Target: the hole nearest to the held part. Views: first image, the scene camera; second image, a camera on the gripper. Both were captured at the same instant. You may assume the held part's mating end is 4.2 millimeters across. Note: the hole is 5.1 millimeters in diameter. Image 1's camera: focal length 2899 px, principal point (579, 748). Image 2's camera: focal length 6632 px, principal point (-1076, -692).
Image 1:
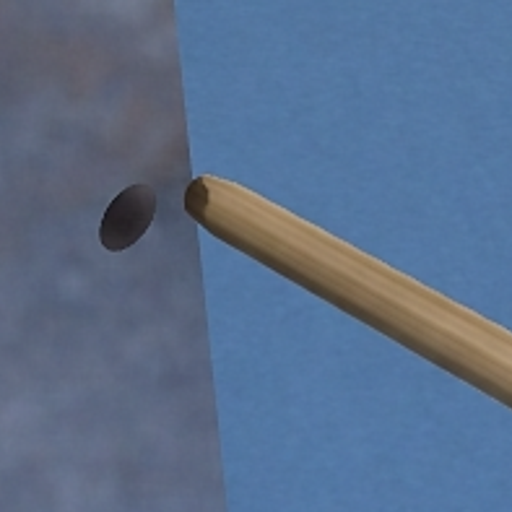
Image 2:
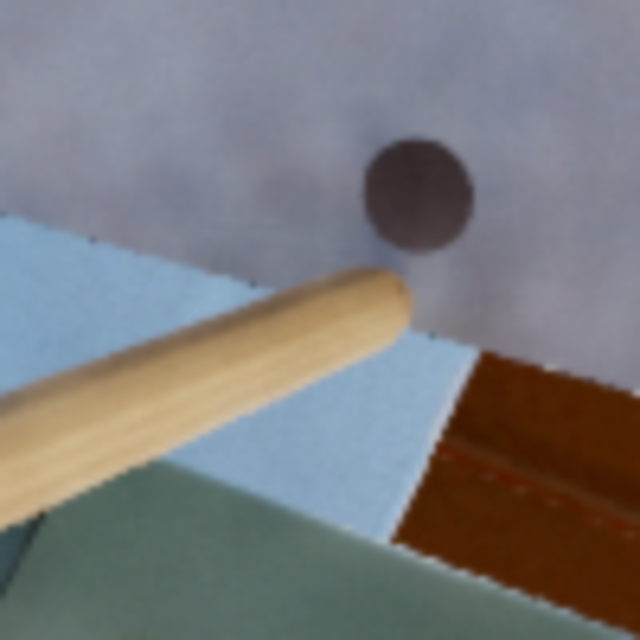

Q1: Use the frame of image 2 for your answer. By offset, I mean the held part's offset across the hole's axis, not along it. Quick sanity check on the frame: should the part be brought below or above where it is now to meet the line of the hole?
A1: Above

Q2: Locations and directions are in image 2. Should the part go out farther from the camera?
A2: No

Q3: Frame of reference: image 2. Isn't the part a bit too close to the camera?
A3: No

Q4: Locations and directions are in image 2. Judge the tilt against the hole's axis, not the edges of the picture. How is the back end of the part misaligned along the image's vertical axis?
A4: Tilted down

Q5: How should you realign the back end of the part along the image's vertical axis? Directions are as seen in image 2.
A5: Tilt it up

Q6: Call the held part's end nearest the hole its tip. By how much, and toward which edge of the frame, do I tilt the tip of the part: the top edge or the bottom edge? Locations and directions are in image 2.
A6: 4.8° toward the bottom edge
